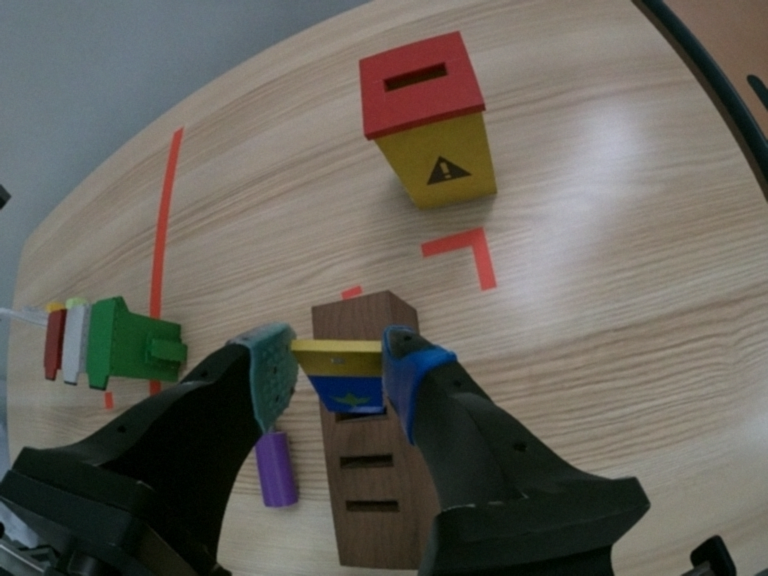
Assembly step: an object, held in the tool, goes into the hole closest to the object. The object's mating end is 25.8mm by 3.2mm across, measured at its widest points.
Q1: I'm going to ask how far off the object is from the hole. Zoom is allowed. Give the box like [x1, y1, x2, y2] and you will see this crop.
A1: [140, 200, 470, 530]
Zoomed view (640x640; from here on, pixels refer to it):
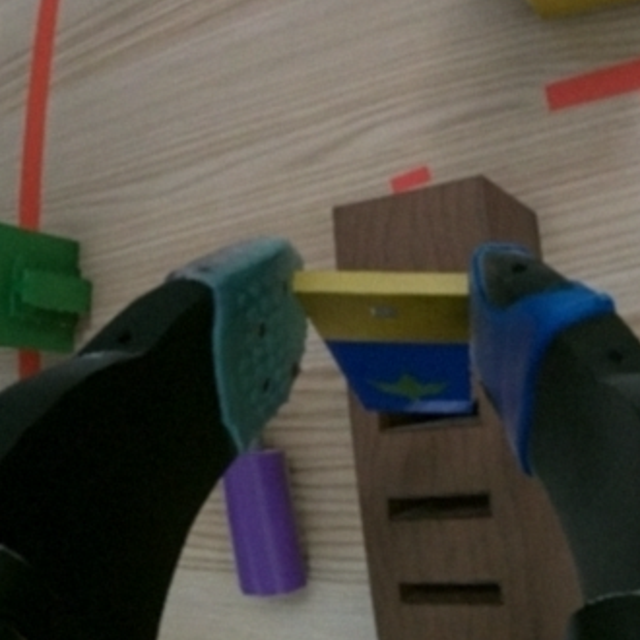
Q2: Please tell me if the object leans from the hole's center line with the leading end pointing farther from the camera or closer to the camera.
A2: Farther
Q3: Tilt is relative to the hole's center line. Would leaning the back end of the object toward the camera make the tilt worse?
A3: Yes
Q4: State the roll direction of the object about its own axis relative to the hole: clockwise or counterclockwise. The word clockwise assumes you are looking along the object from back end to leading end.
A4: Clockwise
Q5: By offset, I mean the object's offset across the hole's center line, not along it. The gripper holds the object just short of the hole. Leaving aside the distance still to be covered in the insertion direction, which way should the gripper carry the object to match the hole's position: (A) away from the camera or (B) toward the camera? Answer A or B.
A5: A
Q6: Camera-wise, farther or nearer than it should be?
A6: Nearer
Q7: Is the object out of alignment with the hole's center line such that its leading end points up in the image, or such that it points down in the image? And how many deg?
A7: Down, 14 degrees
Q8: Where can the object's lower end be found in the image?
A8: (418, 406)
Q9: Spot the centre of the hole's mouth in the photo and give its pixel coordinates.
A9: (426, 416)
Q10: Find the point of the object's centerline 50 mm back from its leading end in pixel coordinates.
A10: (397, 339)
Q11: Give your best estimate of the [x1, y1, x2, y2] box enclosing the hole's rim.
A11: [375, 399, 480, 432]
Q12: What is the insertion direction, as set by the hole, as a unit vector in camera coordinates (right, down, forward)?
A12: [0.35, 0.24, 0.91]
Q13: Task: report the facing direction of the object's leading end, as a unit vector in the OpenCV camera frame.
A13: [0.01, 0.53, 0.85]
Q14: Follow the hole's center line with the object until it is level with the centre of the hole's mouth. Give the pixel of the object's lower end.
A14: (439, 403)
